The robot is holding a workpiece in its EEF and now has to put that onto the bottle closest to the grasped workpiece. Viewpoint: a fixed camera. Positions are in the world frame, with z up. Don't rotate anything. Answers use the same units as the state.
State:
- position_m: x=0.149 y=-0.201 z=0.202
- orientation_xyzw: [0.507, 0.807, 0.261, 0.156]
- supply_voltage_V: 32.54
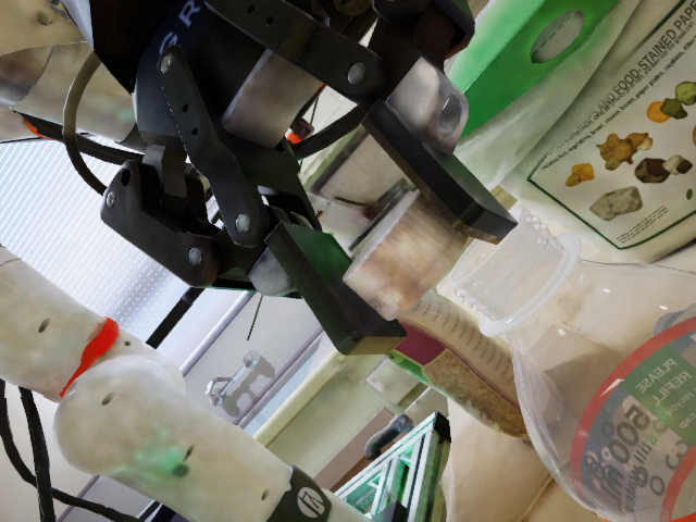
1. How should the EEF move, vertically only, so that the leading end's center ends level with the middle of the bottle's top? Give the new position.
x=0.149 y=-0.201 z=0.196

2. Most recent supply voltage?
32.54 V
